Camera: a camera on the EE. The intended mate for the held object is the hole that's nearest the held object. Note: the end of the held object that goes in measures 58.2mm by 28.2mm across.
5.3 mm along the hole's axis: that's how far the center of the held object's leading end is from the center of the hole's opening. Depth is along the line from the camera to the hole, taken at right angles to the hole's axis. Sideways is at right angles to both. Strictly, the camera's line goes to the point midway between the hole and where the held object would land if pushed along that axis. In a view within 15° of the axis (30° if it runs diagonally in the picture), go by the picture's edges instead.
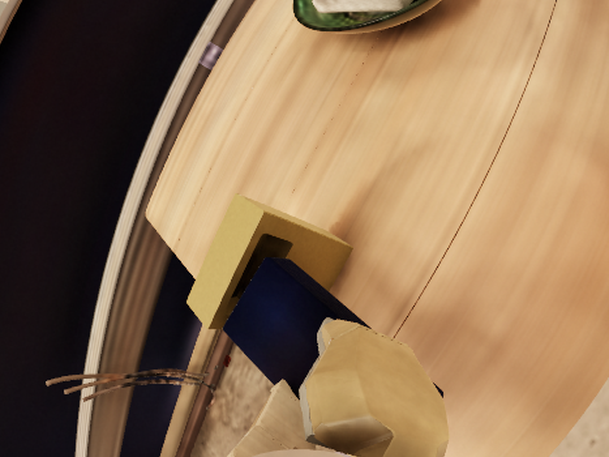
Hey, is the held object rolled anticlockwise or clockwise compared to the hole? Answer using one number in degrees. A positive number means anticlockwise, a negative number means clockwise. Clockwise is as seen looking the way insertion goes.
+1

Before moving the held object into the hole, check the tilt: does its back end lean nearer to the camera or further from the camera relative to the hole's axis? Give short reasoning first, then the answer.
If it were straight, the held object would be seen about 50° from end-on
It's seen about 64° from end-on
Its back end leans 64 - 50 = 14° further from the camera, so its leading end points nearer to the camera
=> Further

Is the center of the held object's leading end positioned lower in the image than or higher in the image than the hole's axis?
Lower

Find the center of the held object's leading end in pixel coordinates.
(254, 293)

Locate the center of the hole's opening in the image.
(258, 278)

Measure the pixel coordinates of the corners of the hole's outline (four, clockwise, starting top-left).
(263, 232), (294, 242), (255, 317), (222, 314)

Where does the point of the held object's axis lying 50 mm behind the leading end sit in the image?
(310, 346)

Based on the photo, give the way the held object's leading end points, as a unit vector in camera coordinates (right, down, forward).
[-0.69, -0.62, 0.37]

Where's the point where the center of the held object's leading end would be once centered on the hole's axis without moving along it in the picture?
(263, 282)

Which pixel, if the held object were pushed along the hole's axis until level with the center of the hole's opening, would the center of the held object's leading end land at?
(249, 288)

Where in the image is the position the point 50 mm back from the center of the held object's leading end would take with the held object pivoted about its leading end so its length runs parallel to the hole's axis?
(304, 340)

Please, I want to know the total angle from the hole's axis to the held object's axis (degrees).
14 deg
